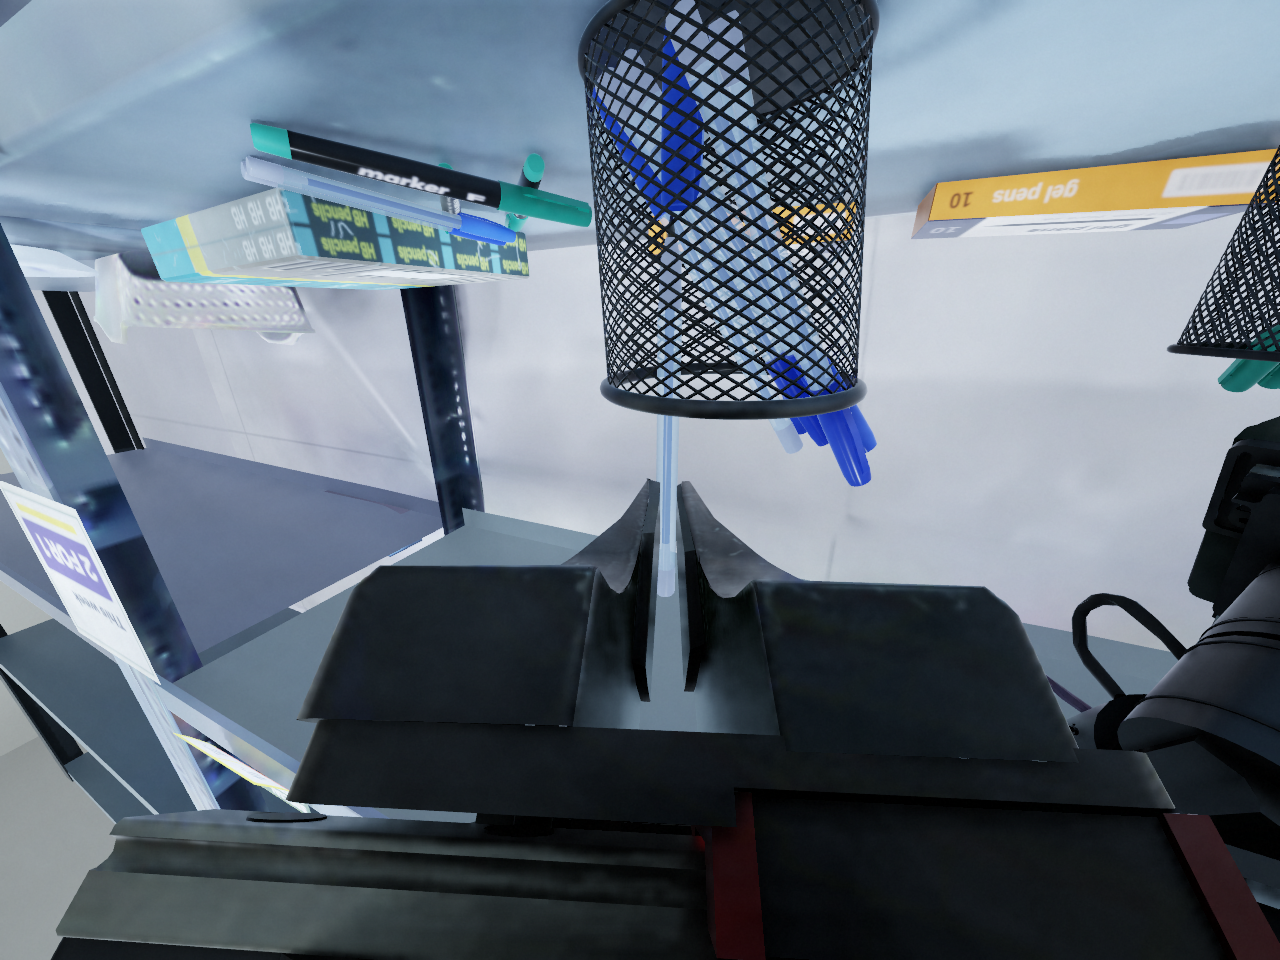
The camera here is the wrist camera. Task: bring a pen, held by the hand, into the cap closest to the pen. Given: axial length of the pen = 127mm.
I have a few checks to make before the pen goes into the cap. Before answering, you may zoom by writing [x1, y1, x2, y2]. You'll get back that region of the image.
[570, 170, 730, 330]
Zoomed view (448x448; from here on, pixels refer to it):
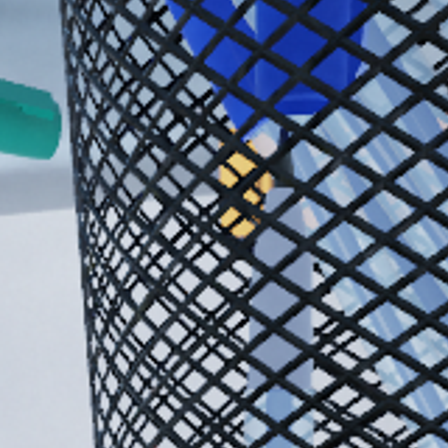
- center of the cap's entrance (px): [303, 106]
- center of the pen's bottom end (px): [284, 122]
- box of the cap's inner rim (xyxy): [266, 98, 340, 114]
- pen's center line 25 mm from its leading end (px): [279, 390]
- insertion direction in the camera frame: [-0.02, -0.93, -0.37]
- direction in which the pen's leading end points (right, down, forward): [-0.01, -0.93, -0.36]
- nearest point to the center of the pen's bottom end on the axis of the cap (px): [303, 122]
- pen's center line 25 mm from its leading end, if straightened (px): [283, 389]
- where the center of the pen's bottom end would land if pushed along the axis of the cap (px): [284, 106]
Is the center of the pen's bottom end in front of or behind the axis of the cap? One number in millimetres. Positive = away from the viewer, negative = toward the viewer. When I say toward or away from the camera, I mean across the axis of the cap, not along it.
0
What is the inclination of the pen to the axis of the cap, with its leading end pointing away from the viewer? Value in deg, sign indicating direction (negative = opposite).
+1
